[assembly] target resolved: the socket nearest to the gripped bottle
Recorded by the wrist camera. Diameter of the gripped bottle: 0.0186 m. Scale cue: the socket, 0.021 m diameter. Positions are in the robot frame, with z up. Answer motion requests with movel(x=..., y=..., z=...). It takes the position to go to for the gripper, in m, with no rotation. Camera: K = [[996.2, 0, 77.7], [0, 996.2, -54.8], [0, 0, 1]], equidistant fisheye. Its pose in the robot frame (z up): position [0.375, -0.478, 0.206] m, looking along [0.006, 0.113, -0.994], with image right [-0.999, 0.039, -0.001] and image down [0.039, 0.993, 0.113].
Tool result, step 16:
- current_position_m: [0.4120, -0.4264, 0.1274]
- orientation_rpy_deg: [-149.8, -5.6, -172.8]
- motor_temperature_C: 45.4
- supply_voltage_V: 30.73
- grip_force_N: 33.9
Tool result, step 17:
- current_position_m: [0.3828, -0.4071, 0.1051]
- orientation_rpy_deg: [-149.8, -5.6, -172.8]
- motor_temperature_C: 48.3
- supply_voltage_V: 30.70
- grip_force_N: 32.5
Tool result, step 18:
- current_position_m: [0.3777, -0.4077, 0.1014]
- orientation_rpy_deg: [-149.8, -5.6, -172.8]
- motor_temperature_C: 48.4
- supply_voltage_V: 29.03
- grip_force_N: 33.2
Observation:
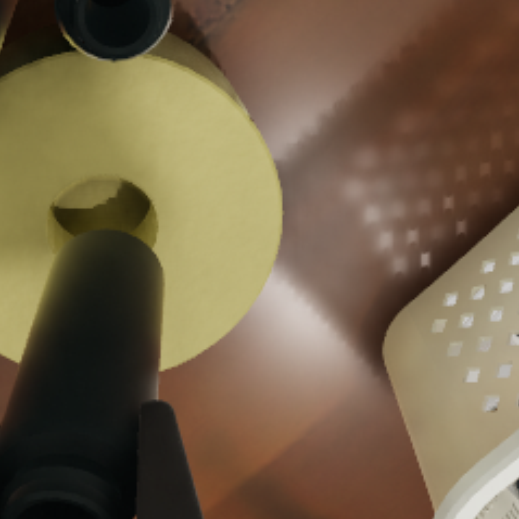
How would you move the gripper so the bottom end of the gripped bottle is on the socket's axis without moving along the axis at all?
movel(x=0.3780, y=-0.4057, z=0.1014)
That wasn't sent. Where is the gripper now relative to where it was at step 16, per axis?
[-0.0343, 0.0187, -0.0260]
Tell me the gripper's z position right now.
0.1014 m
